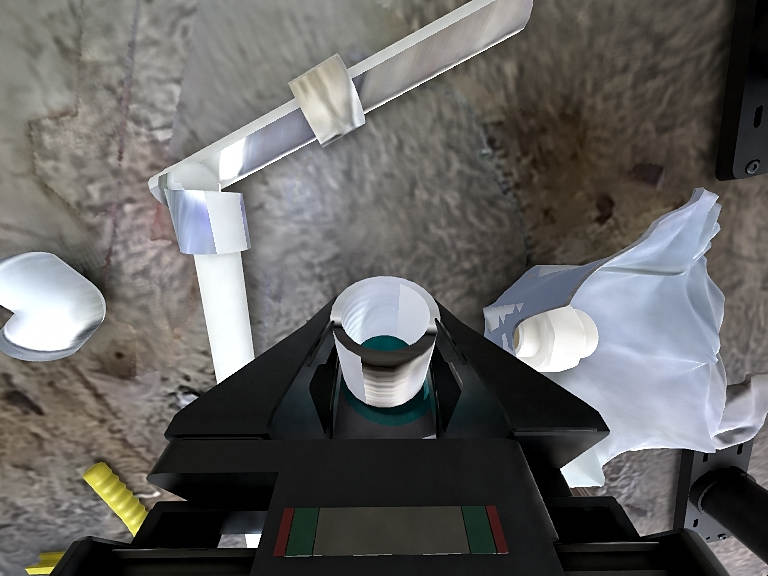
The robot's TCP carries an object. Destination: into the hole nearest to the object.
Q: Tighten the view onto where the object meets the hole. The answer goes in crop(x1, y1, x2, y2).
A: crop(320, 260, 510, 450)
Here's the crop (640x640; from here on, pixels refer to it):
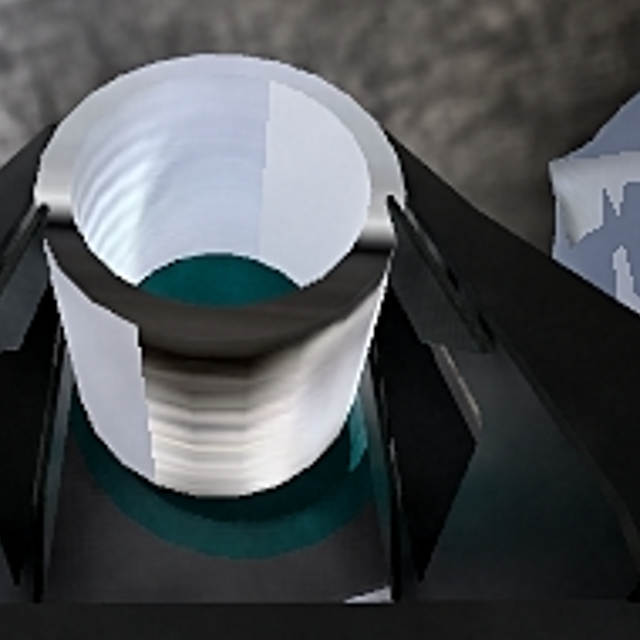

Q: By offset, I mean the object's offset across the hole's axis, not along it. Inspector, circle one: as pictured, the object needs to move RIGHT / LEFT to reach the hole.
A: Right

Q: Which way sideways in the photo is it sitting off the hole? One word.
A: left

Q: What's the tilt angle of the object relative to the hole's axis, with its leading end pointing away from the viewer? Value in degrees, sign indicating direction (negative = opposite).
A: -0.2

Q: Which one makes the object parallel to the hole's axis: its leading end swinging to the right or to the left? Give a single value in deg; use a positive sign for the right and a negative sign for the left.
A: -3.2

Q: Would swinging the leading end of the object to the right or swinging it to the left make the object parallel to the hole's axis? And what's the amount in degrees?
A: 3.2° left

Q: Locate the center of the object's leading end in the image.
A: (217, 348)

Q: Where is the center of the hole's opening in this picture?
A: (237, 369)

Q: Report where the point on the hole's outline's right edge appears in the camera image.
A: (378, 394)

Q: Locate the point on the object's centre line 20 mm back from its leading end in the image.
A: (218, 277)

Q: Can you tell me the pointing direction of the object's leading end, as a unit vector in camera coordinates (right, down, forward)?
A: [-0.01, 0.72, 0.69]

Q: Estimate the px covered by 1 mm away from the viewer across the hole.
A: 5.8

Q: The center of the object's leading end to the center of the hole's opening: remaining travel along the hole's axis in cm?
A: 0.66 cm

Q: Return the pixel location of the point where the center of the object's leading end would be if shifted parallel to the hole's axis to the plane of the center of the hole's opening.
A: (215, 368)

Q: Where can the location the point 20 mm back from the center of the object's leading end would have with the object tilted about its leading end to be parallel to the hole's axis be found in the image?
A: (226, 278)
